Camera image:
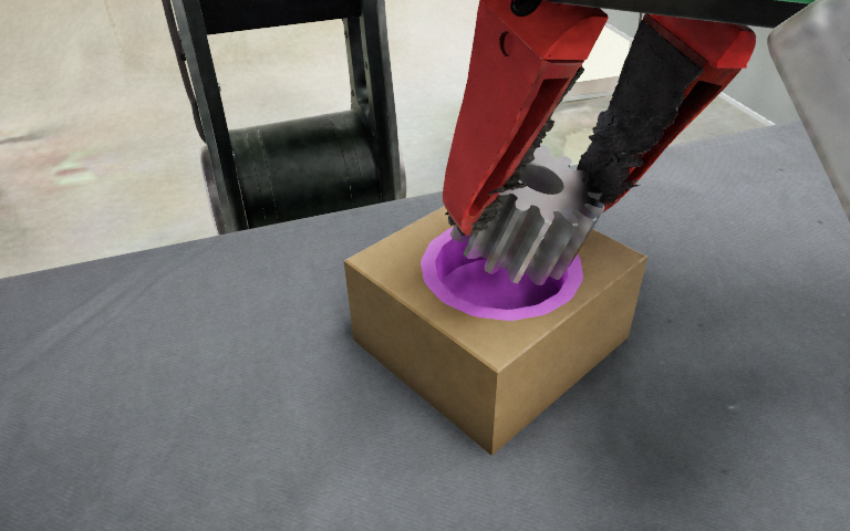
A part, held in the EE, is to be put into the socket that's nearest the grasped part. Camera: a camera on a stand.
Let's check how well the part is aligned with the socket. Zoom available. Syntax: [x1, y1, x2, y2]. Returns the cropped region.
[380, 110, 630, 360]
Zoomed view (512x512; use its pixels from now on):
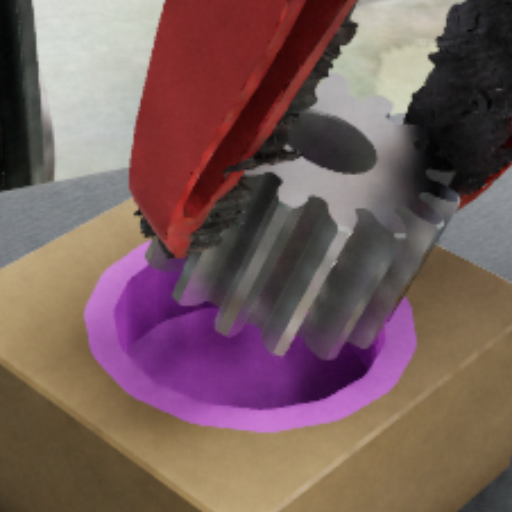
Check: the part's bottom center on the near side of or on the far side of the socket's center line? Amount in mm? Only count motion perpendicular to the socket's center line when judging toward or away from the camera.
Far side, 1 mm
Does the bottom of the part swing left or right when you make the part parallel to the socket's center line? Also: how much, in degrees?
Right, 18.1°
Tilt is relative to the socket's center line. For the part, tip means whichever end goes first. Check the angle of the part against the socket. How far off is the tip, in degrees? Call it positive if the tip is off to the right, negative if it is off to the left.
-18.1°
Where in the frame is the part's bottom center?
(265, 265)
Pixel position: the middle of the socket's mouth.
(248, 317)
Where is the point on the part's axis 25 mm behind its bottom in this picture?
(328, 140)
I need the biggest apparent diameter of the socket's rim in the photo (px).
271 px
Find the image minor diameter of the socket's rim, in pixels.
168 px
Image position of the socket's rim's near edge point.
(241, 409)
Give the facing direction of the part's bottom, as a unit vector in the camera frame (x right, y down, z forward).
[-0.29, 0.71, 0.64]
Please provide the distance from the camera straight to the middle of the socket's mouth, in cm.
22.0 cm
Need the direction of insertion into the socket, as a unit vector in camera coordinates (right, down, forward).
[0.02, 0.78, 0.63]
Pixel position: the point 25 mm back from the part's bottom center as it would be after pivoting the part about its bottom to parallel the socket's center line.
(275, 129)
